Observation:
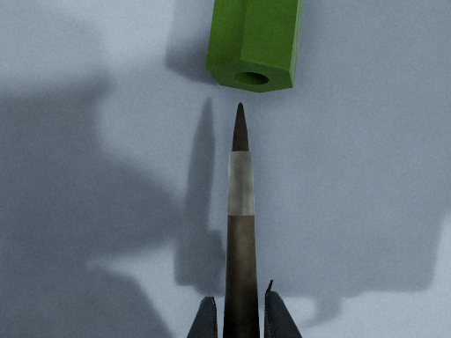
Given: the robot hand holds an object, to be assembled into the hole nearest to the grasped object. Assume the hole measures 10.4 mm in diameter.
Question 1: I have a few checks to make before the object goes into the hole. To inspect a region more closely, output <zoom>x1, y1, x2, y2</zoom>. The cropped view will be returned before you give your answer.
<zoom>180, 40, 340, 200</zoom>
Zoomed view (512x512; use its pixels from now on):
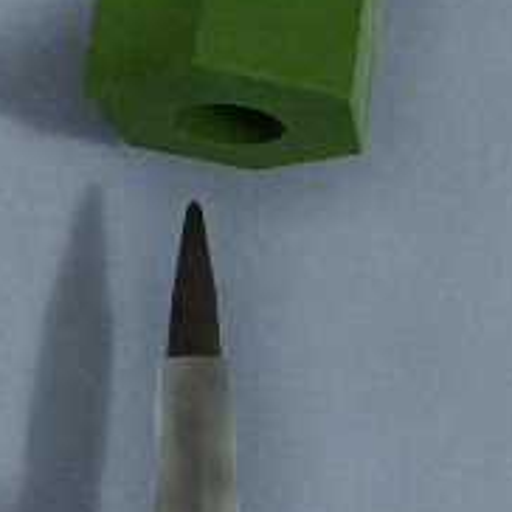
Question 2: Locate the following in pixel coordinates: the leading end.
[193, 198]
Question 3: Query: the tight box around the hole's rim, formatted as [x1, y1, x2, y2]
[171, 103, 284, 144]
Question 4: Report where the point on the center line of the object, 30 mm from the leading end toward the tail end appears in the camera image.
[195, 491]
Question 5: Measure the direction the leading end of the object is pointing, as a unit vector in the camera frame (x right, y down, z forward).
[0.00, -1.00, 0.08]
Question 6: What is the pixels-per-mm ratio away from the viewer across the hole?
3.7
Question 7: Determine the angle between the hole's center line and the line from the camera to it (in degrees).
70.8 degrees
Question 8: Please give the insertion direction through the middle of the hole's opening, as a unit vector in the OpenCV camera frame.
[0.13, -0.99, 0.06]
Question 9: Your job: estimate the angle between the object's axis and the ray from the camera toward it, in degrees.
73.8 degrees
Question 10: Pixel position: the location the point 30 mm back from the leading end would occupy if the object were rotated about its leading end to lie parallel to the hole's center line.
[156, 488]
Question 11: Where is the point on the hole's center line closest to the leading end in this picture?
[222, 167]
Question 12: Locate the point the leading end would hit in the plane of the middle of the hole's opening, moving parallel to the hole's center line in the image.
[198, 160]
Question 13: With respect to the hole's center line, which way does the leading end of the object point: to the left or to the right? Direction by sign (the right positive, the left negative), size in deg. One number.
-7.4
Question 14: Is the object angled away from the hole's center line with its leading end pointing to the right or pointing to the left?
left
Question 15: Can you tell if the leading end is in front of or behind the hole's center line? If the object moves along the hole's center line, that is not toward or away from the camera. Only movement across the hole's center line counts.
behind
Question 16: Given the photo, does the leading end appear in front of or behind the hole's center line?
behind
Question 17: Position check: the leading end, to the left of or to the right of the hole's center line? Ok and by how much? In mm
left, 2.4 mm
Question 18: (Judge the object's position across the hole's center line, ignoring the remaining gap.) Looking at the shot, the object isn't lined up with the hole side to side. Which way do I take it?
Right
